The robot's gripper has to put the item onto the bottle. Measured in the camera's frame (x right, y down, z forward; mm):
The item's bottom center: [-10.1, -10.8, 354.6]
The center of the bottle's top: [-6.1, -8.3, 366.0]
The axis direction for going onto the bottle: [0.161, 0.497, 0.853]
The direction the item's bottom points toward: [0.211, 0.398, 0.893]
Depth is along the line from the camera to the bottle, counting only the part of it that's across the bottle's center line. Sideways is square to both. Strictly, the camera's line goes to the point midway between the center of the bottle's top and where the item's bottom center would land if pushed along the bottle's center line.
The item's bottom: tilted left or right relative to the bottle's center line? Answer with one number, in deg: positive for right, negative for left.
5
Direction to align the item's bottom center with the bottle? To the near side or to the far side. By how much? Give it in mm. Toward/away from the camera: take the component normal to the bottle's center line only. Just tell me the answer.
3 mm to the far side
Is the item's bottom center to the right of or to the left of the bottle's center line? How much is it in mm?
3 mm left
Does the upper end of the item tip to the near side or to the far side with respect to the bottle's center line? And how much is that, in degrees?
5° to the near side
